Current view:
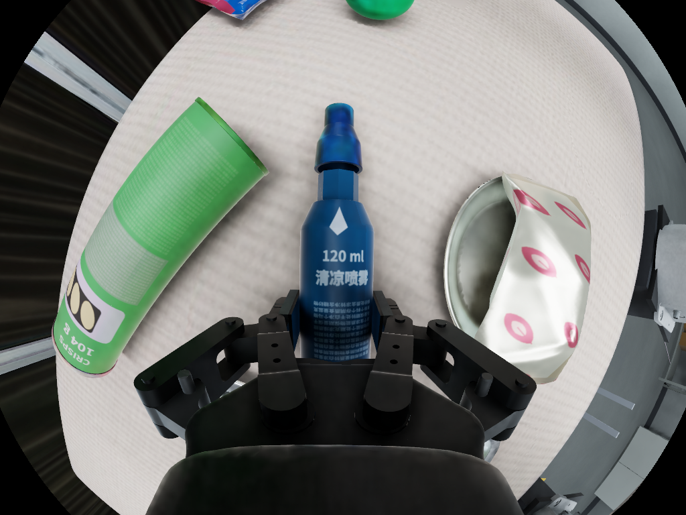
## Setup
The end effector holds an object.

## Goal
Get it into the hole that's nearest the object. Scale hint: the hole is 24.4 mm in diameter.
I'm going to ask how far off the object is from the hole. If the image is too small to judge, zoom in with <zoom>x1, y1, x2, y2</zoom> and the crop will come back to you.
<zoom>240, 130, 440, 330</zoom>
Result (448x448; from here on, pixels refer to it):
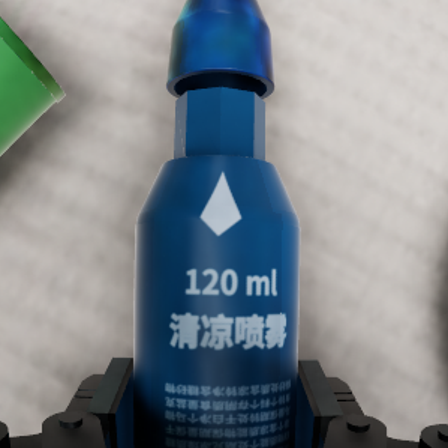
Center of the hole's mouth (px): [220, 89]
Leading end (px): [220, 101]
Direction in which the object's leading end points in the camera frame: [0.02, -1.00, -0.01]
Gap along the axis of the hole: 0.0041 m
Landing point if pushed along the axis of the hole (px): [220, 86]

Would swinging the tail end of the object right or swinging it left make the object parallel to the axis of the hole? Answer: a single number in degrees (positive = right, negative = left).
0.4

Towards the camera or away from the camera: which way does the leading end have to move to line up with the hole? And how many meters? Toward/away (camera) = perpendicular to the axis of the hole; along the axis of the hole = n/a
0.0017 m away

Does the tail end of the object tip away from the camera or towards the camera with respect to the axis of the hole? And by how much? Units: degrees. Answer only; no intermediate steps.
0.8 degrees away

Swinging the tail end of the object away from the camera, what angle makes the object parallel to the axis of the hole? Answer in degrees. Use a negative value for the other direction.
-0.8
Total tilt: 0.9 degrees
